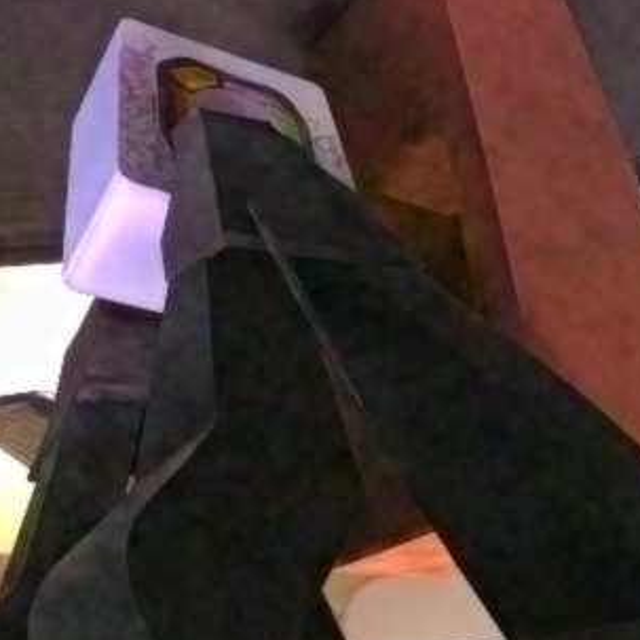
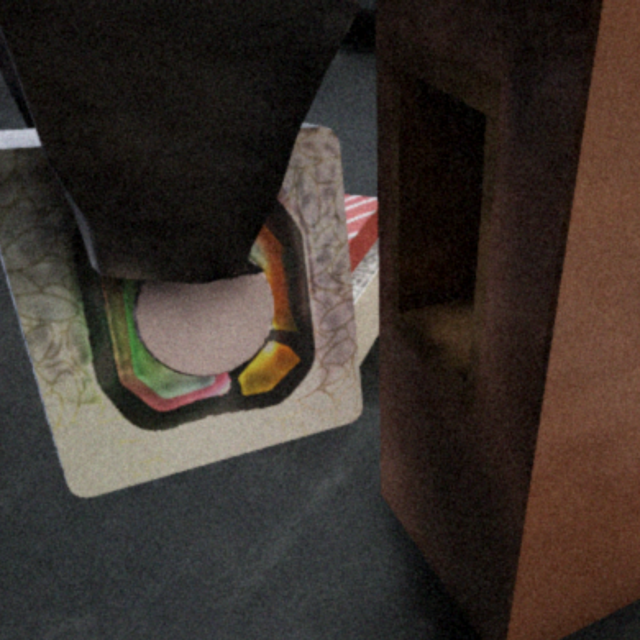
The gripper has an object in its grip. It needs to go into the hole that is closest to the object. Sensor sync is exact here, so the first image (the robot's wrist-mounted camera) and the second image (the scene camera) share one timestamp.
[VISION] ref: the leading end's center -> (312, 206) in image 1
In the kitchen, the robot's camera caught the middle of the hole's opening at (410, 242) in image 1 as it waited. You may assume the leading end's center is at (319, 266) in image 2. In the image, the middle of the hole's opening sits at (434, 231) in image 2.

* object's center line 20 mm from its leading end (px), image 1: (197, 174)
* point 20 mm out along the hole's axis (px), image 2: (308, 254)
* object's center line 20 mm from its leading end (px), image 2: (171, 291)
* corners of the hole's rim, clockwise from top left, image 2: (399, 68), (488, 115), (468, 384), (397, 312)
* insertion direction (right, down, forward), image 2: [0.85, -0.26, 0.45]
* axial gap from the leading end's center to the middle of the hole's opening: 19 mm
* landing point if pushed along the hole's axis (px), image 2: (437, 244)
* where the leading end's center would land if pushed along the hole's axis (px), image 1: (406, 237)

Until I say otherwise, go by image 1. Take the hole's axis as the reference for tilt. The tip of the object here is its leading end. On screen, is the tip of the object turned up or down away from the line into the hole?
up

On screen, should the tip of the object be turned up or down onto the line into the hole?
down

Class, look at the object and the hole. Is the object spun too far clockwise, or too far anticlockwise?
anticlockwise

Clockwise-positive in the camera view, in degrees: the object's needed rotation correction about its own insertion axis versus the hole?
12°

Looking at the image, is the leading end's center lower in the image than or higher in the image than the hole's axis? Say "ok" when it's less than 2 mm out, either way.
ok

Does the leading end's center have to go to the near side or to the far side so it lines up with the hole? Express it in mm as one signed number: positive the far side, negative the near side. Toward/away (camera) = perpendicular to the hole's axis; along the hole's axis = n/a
-2

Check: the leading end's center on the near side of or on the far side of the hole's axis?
far side

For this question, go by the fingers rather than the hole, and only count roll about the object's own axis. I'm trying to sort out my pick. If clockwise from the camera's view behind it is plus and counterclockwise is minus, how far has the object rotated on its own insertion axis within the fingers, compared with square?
-6°

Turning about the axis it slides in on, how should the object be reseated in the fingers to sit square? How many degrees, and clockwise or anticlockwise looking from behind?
6 degrees clockwise
